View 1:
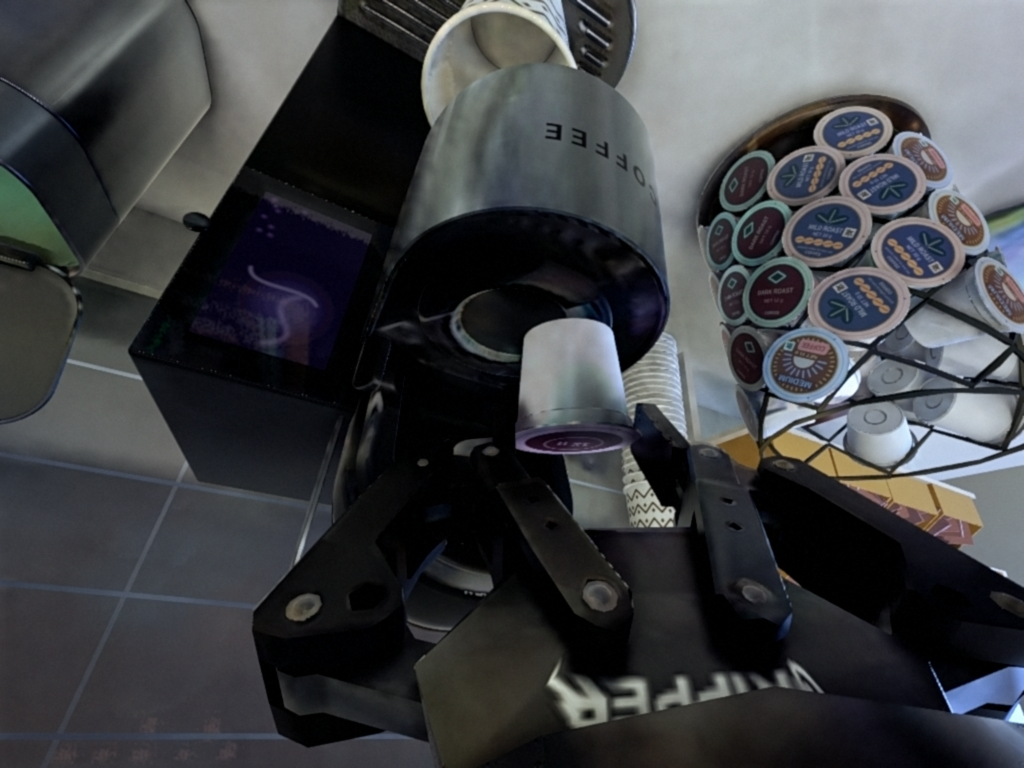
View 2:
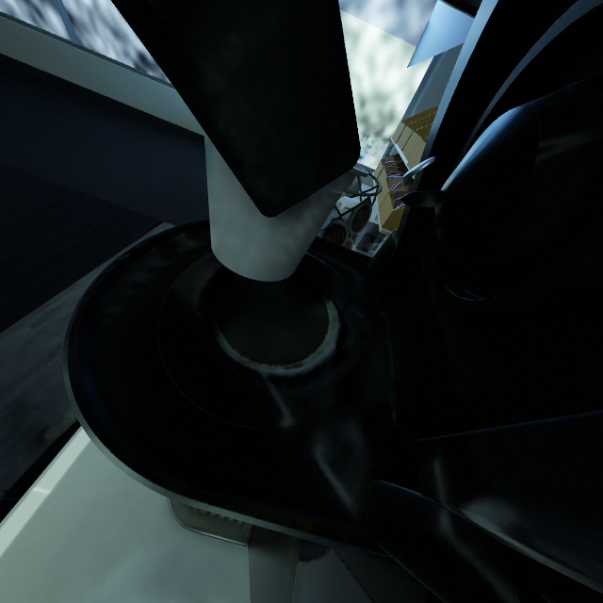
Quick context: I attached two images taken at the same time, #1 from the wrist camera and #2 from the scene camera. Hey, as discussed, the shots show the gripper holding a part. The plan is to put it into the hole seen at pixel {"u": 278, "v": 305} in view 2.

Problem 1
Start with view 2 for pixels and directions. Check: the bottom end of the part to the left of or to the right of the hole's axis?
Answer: left

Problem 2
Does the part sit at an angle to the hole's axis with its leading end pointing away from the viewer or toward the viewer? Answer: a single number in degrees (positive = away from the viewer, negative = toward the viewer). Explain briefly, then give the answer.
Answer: Leading end at (257, 253)
10 mm back along its center line: (262, 233)
If it were straight, that would be at (258, 234)
The difference has a component of 1.8 px away from the viewer
At about 1.47 px/mm, that's 1.8 / 1.47 = 1.2 mm
Its back end leans asin(1.2 / 10) = 7° that way, so its leading end points toward the viewer
So: -7

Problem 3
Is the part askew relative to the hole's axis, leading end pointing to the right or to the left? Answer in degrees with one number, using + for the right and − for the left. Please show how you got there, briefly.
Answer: Leading end at (257, 253)
10 mm back along its center line: (262, 233)
If it were straight, that would be at (258, 234)
The difference has a component of 3.4 px to the right
At about 2.56 px/mm, that's 3.4 / 2.56 = 1.3 mm
Its back end leans asin(1.3 / 10) = 7° that way, so its leading end points to the left
So: -7

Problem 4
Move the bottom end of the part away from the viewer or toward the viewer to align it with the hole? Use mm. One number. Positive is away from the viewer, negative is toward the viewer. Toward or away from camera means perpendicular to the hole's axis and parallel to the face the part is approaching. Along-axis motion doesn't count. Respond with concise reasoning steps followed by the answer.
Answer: View 2: leading end at (257, 253), hole at (278, 305)
View 1: leading end at (567, 337), hole at (513, 330)
Let g be the gap along the axis, d the offset away from view 2's camera, and s the offset to the right in view 2
s ≈ -12.7 mm
In view 2 it looks 19.6 mm out along the axis: 0.57 g + 0.81 d + 0.12 s = 19.6
In view 1 it looks 0.6 mm out along the axis: 0.81 g + 0.1 d + 0.58 s = 0.6
Solving: g = 7.2 mm, d = 21.0 mm
So: -21.0
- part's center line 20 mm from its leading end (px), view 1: (570, 382)
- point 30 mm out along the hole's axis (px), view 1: (507, 390)
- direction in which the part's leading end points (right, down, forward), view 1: [-0.01, -0.94, 0.34]
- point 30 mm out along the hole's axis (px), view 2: (295, 248)
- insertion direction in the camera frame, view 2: [-0.26, 0.57, 0.78]
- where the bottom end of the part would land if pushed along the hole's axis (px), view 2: (256, 265)
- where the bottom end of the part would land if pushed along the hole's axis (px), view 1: (568, 324)
